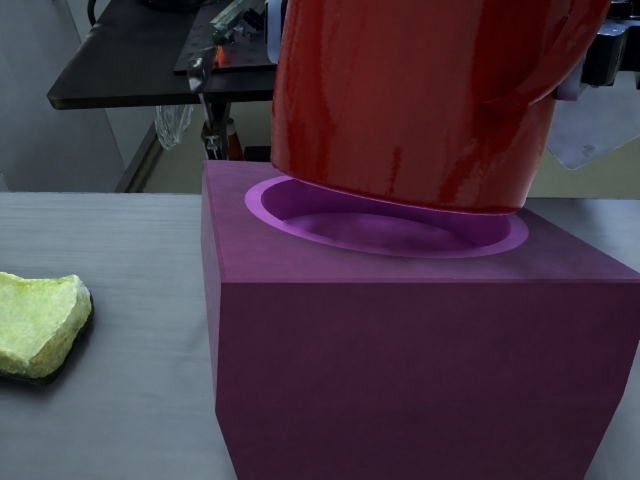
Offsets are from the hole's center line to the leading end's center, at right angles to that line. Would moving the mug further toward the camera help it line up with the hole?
No
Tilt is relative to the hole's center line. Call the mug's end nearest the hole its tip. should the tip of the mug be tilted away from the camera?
yes
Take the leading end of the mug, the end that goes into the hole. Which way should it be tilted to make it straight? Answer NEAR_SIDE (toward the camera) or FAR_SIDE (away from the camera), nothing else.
FAR_SIDE
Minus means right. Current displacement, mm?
-2 mm
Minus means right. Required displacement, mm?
2 mm
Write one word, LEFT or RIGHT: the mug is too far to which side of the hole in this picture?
RIGHT
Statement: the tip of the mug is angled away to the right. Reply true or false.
false
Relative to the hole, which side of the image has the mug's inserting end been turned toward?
Left
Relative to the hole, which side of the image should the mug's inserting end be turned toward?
Right
